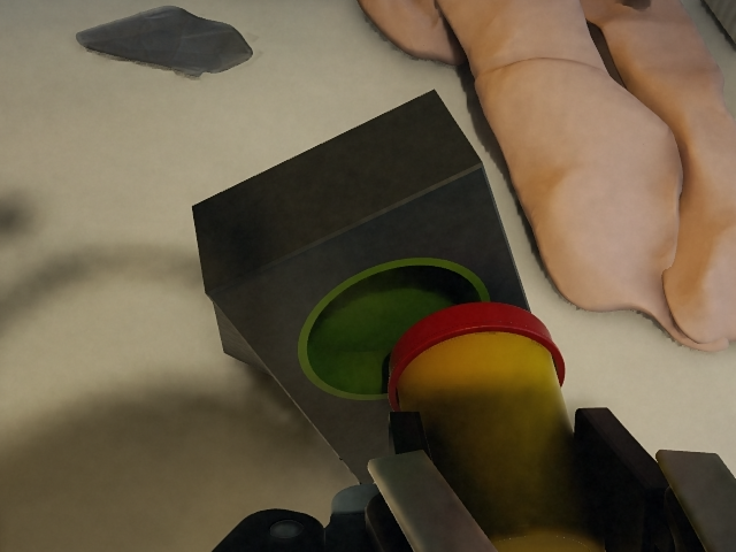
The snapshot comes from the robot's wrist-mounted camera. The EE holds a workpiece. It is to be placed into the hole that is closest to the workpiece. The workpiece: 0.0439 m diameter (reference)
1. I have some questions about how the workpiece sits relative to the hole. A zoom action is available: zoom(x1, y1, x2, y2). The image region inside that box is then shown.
zoom(230, 102, 680, 552)
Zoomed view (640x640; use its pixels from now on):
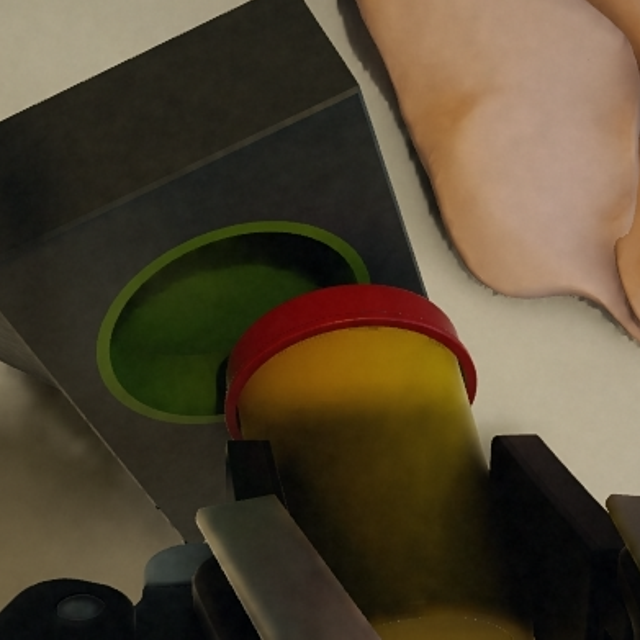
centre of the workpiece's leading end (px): (341, 363)
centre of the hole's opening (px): (237, 330)
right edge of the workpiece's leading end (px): (456, 331)
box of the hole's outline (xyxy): [109, 232, 359, 416]
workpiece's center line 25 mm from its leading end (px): (368, 480)
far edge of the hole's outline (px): (271, 400)
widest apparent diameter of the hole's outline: 260 px
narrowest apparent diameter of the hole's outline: 168 px
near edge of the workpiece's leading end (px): (313, 287)
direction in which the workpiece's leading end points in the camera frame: [-0.08, -0.68, 0.73]
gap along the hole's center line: 4.9 mm
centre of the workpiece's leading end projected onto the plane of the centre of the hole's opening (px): (332, 343)
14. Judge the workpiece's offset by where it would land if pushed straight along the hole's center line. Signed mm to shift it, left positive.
14.6 mm
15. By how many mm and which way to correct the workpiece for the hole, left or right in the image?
14.6 mm left
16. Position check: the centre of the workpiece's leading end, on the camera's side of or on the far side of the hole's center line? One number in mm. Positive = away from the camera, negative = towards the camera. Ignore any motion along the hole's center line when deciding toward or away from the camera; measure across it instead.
14.1
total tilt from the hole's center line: 10.5°
